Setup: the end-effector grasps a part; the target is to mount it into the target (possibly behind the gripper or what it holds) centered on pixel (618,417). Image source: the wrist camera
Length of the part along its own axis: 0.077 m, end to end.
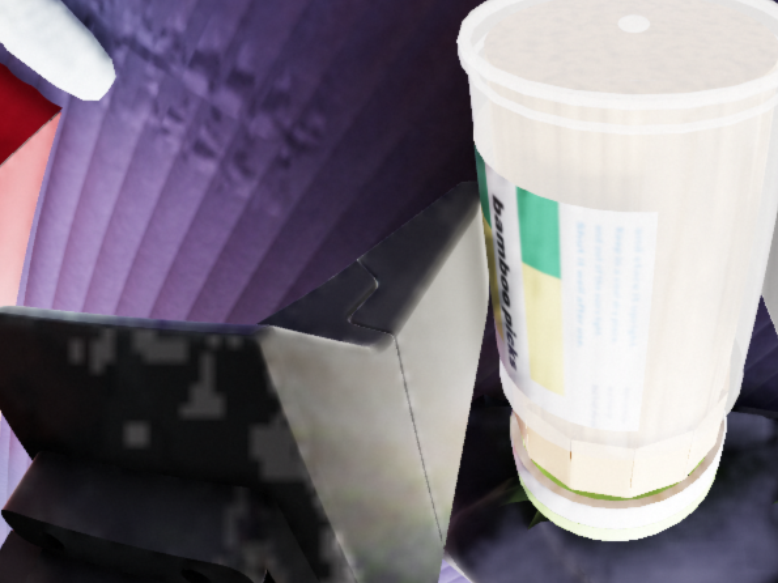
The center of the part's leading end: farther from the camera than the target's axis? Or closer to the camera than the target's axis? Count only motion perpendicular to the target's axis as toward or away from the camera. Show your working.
Leading end at [618, 410], target at [618, 417]
Gap along the axis ≈ 9.4 mm
Pushed straight in, it lands at [617, 437]
Its miss has a component of 20.6 px closer to the camera
Scale that way ≈ 3.88 px/mm
Offset = 20.6 / 3.88 = 5.3 mm
So: Closer
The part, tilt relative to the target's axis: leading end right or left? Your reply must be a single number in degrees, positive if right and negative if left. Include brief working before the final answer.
Leading end at [618, 410]
50 mm back along its center line: [630, 197]
If it were straight, that would be at [619, 198]
The difference has a component of 10.8 px right
At about 6.93 px/mm, that's 10.8 / 6.93 = 1.6 mm
Its rear end leans asin(1.6 / 50) = 2° that way, so its leading end points left
So: -2
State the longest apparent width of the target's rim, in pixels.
194
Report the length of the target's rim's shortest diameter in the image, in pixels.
151
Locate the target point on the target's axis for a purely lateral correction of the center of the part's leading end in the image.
[618, 389]
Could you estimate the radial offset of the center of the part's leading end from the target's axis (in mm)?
5.3
